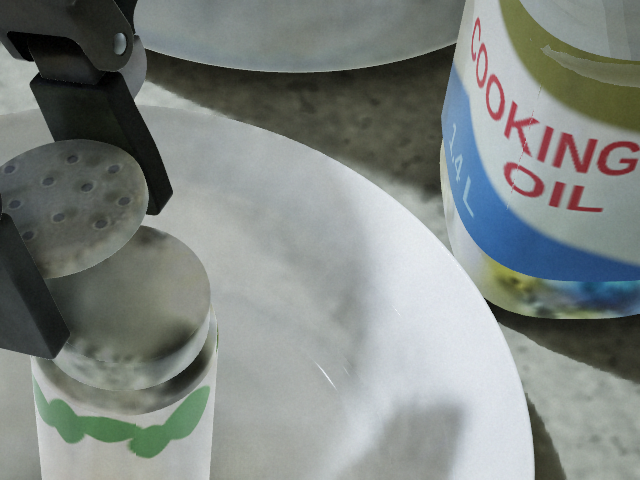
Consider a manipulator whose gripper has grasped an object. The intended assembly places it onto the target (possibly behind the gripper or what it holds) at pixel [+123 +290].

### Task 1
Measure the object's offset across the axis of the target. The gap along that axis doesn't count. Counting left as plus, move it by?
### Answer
-13.3 mm

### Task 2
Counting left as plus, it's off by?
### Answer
13.3 mm

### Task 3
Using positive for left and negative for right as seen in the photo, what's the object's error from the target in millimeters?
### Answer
+13.3 mm

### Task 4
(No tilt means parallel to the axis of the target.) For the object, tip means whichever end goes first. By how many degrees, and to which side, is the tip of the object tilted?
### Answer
13.1° to the right

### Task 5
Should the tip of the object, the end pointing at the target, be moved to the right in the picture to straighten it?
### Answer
No

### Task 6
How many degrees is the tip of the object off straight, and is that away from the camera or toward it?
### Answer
9.7°, toward the camera

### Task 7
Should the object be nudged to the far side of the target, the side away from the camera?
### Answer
Yes

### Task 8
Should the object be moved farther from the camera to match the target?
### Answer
Yes
